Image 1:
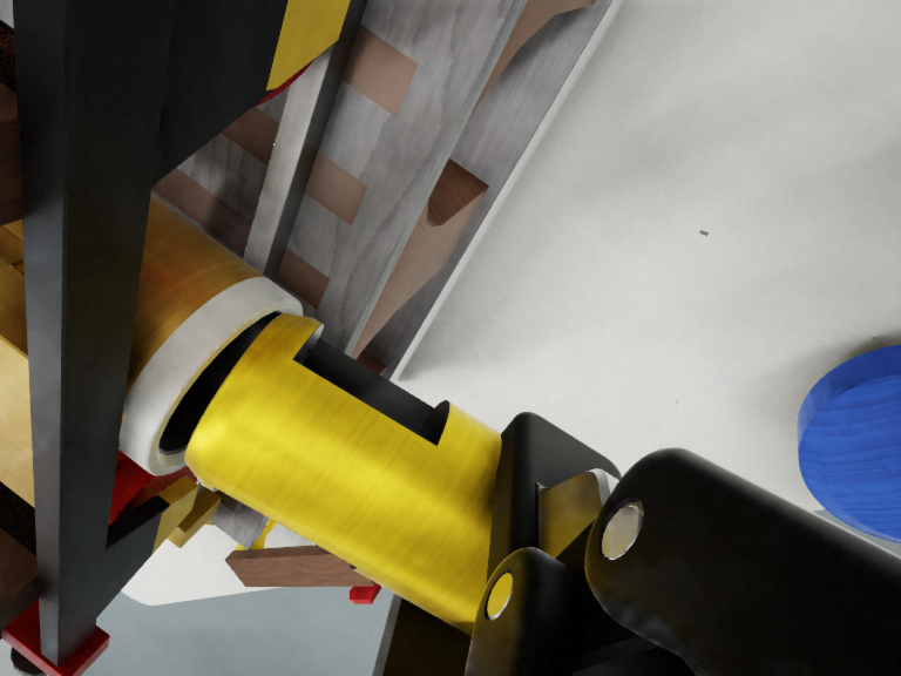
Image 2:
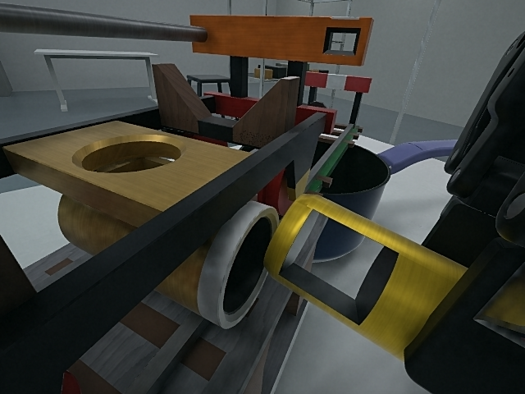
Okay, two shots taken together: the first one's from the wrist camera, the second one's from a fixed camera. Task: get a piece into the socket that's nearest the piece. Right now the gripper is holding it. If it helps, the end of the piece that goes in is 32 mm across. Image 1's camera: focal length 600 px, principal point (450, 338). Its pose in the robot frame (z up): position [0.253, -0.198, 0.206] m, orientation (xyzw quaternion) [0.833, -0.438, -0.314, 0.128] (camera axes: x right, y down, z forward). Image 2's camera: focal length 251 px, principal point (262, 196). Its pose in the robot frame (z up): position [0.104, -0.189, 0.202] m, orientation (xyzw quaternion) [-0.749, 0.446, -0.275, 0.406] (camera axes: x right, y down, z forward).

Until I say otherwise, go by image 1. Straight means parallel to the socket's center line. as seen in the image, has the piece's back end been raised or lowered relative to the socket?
it's been raised.
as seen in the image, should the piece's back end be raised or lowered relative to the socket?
it should be lowered.
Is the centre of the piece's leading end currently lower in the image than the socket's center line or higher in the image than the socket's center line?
higher
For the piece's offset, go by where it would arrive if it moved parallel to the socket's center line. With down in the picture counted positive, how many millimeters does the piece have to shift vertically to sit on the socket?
1 mm
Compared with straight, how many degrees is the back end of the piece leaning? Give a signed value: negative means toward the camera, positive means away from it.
+8°
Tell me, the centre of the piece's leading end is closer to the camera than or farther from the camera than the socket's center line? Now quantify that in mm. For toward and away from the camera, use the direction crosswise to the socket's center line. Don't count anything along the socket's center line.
15 mm closer
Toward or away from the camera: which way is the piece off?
Toward the camera
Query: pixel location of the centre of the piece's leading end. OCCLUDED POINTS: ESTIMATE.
(237, 385)
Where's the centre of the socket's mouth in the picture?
(231, 386)
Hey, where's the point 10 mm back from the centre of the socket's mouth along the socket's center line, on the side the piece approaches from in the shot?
(273, 417)
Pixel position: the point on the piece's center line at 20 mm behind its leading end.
(341, 446)
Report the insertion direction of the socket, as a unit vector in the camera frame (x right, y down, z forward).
[-0.82, -0.58, 0.05]
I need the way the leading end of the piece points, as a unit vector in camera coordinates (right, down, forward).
[-0.84, -0.53, -0.12]
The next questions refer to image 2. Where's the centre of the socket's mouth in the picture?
(253, 265)
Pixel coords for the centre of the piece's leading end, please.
(285, 230)
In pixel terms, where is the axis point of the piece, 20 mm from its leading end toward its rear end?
(338, 260)
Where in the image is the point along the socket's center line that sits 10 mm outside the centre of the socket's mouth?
(281, 277)
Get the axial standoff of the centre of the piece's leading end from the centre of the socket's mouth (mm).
5
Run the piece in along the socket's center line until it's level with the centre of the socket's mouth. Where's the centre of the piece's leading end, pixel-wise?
(272, 225)
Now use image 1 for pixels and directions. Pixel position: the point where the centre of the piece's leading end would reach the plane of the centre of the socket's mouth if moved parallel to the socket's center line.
(213, 367)
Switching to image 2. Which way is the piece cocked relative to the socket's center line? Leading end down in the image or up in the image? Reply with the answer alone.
up
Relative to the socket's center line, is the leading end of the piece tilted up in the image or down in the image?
up
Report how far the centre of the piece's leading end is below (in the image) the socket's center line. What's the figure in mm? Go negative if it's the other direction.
-15
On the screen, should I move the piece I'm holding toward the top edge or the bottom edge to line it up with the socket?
bottom
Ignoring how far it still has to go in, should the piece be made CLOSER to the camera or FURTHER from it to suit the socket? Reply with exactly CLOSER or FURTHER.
CLOSER
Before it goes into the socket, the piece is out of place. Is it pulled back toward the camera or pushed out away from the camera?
Pushed out
